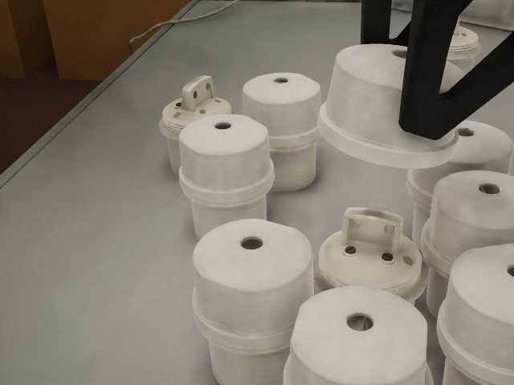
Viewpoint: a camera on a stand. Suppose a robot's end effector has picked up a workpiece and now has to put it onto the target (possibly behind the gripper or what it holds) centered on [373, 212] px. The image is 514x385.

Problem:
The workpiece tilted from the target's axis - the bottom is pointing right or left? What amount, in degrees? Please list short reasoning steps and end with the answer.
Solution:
Bottom at (385, 135)
30 mm back along its center line: (404, 57)
If it were straight, that would be at (390, 57)
The difference has a component of 14.1 px right
At about 2.97 px/mm, that's 14.1 / 2.97 = 4.7 mm
Its back end leans asin(4.7 / 30) = 9° that way, so its bottom points left
=> left, 9 degrees

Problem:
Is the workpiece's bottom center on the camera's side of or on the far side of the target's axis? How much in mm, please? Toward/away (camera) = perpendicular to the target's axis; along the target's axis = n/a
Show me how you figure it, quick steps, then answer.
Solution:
Bottom at (385, 135), target at (373, 212)
Gap along the axis ≈ 39.5 mm
Pushed straight on, it lands at (379, 224)
Its miss has a component of 12.3 px towards the camera
Scale that way ≈ 1.38 px/mm
Offset = 12.3 / 1.38 = 8.9 mm
=> camera's side, 8.9 mm

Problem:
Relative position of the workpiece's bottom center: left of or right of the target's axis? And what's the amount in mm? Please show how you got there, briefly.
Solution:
Bottom at (385, 135), target at (373, 212)
Gap along the axis ≈ 39.5 mm
Pushed straight on, it lands at (379, 224)
Its miss has a component of 7.2 px right
Scale that way ≈ 2.52 px/mm
Offset = 7.2 / 2.52 = 2.9 mm
=> right, 2.9 mm

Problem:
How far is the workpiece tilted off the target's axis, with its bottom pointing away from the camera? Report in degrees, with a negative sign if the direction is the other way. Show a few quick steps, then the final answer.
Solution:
Bottom at (385, 135)
30 mm back along its center line: (404, 57)
If it were straight, that would be at (390, 57)
The difference has a component of 1.5 px away from the camera
At about 1.03 px/mm, that's 1.5 / 1.03 = 1.5 mm
Its back end leans asin(1.5 / 30) = 3° that way, so its bottom points towards the camera
=> -3
